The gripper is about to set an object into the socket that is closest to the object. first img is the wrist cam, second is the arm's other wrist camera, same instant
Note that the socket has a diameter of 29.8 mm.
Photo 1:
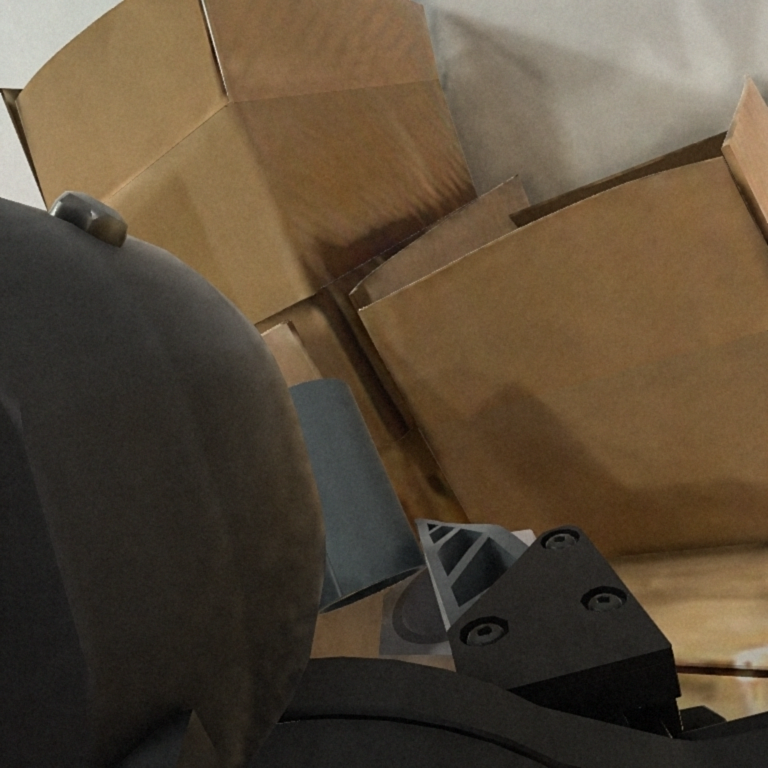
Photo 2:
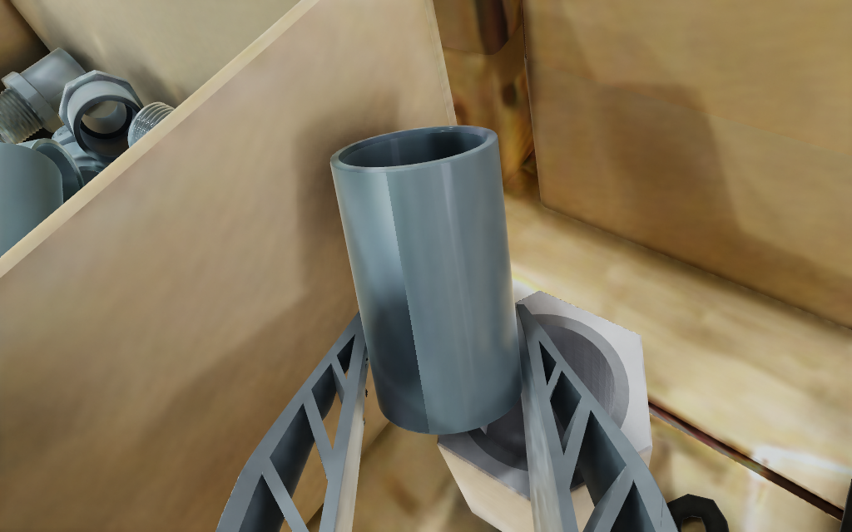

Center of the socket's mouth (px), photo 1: (458, 588)
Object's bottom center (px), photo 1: (371, 590)
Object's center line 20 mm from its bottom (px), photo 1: (338, 509)
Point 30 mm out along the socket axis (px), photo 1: (398, 482)
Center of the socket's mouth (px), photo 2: (540, 387)
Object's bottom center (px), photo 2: (449, 390)
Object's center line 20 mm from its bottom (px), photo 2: (436, 297)
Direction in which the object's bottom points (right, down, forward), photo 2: [0.14, 0.91, 0.39]
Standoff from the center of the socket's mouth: 11.6 mm
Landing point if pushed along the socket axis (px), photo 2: (459, 413)
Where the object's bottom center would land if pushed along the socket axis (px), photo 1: (394, 631)
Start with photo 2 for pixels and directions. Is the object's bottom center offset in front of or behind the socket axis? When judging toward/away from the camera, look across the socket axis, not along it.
In front
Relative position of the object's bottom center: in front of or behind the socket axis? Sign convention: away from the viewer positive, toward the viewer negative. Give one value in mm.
-1.0
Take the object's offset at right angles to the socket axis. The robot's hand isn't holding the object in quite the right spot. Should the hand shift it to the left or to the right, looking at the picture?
It should shift it to the right.
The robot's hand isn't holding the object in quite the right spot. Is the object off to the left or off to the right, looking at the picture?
It's off to the left.
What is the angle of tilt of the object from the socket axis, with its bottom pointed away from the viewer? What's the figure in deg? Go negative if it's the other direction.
-31
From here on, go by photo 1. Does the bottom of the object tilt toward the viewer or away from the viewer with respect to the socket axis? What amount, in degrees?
Toward, 31°
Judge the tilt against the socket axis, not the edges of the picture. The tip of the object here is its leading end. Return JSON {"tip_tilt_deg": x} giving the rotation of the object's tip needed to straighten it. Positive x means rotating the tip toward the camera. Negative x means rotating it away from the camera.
{"tip_tilt_deg": -31}
